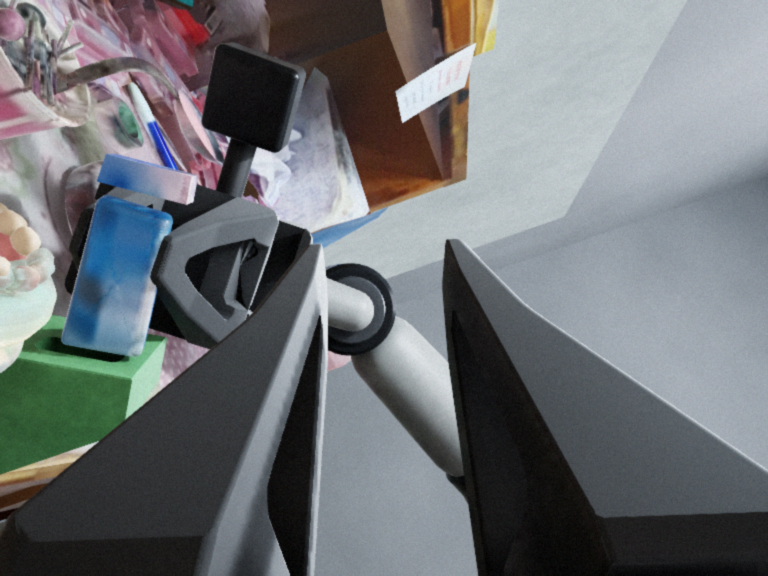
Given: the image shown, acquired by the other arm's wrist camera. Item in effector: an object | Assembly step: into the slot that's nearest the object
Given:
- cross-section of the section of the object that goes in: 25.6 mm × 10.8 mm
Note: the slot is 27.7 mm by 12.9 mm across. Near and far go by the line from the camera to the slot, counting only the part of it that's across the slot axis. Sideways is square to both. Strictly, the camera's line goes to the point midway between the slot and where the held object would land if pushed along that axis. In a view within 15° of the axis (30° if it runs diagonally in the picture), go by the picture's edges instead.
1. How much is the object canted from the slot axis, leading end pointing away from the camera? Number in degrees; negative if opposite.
1

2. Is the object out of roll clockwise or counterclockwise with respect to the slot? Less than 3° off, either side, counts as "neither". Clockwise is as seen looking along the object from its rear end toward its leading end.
counterclockwise

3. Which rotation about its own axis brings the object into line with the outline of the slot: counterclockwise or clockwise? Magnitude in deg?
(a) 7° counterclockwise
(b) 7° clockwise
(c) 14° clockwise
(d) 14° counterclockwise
b

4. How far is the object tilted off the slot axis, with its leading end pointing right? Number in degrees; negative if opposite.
-1

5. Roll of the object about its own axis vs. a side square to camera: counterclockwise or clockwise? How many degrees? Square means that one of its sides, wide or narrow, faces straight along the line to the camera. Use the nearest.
clockwise, 8°

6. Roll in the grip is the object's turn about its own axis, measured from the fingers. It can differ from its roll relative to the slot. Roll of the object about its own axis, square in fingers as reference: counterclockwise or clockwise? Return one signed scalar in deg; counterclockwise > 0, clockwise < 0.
13

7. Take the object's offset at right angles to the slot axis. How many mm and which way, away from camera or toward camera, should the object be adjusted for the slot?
3.2 mm away from the camera.

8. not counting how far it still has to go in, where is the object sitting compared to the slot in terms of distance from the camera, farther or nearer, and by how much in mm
nearer, 3.2 mm

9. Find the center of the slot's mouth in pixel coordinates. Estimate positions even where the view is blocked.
(82, 349)

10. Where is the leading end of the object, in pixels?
(102, 349)

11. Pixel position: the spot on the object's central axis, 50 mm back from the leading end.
(129, 206)

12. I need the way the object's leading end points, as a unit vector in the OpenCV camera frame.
[-0.27, 0.94, 0.19]

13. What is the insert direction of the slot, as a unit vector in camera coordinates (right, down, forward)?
[-0.25, 0.95, 0.18]

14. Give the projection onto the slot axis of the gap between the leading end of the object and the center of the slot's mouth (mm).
2.0 mm

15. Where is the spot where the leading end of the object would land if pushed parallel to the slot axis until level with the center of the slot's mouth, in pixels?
(101, 354)

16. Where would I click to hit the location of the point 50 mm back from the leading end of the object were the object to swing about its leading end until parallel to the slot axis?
(126, 205)

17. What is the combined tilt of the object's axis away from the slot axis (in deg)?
1°

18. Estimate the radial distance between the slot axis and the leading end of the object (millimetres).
6.9 mm
